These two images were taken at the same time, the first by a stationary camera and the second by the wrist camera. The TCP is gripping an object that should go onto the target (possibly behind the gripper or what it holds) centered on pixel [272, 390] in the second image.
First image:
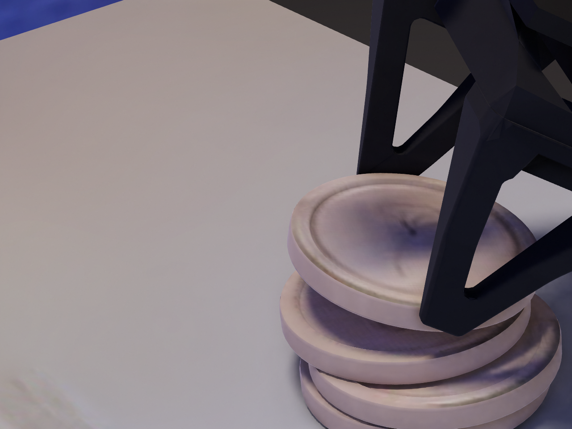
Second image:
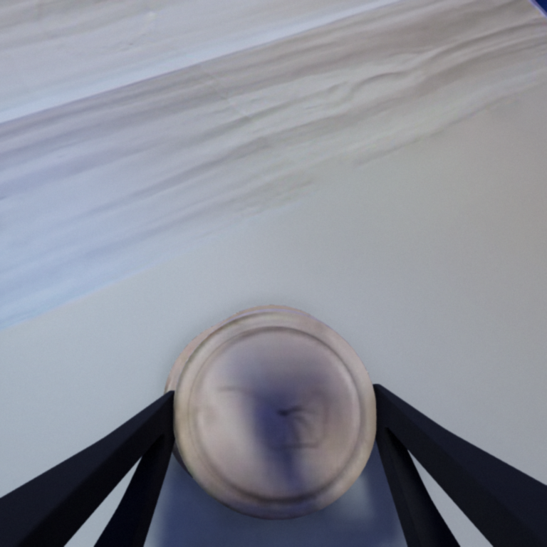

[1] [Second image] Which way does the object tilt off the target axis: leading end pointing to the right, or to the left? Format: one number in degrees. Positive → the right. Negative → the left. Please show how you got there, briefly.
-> Leading end at (274, 404)
10 mm back along its center line: (273, 416)
If it were straight, that would be at (275, 410)
The difference has a component of 1.9 px to the left
At about 2.65 px/mm, that's 1.9 / 2.65 = 0.7 mm
Its tail end leans asin(0.7 / 10) = 4° that way, so its leading end points to the right
Final answer: 4
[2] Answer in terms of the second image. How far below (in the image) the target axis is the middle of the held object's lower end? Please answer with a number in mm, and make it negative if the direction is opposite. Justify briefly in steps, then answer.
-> Leading end at (274, 404), target at (272, 390)
Gap along the axis ≈ 10.7 mm
Pushed straight on, it lands at (273, 398)
Its miss has a component of 8.2 px toward the bottom of the picture
Scale that way ≈ 2.38 px/mm
Offset = 8.2 / 2.38 = 3.4 mm
Final answer: 3.4
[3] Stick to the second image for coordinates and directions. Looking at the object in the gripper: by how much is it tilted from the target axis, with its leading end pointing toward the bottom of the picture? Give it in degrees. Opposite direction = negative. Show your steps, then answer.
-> Leading end at (274, 404)
10 mm back along its center line: (273, 416)
If it were straight, that would be at (275, 410)
The difference has a component of 6.3 px toward the bottom of the picture
At about 2.93 px/mm, that's 6.3 / 2.93 = 2.2 mm
Its tail end leans asin(2.2 / 10) = 13° that way, so its leading end points toward the top of the picture
Final answer: -13
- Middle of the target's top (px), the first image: (403, 291)
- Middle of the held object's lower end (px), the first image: (411, 259)
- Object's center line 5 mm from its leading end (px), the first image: (414, 246)
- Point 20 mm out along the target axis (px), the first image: (399, 236)
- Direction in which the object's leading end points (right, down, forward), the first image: [-0.13, 0.85, 0.51]
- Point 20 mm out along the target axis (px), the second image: (274, 399)
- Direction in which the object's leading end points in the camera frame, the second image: [0.02, 0.04, 1.00]
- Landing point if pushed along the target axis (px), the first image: (413, 288)
